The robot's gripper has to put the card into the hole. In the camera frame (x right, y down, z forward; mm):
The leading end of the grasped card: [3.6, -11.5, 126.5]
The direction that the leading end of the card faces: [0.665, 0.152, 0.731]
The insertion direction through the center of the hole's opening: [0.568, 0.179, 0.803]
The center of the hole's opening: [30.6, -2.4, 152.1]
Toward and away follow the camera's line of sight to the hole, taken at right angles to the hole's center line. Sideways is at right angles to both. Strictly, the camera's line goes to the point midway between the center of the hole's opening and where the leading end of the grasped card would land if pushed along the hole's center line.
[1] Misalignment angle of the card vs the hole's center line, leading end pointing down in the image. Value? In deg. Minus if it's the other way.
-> -4

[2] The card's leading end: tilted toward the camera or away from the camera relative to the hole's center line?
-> toward

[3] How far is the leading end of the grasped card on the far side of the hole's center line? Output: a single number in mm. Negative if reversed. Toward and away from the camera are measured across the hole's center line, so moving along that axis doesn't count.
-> 7.7
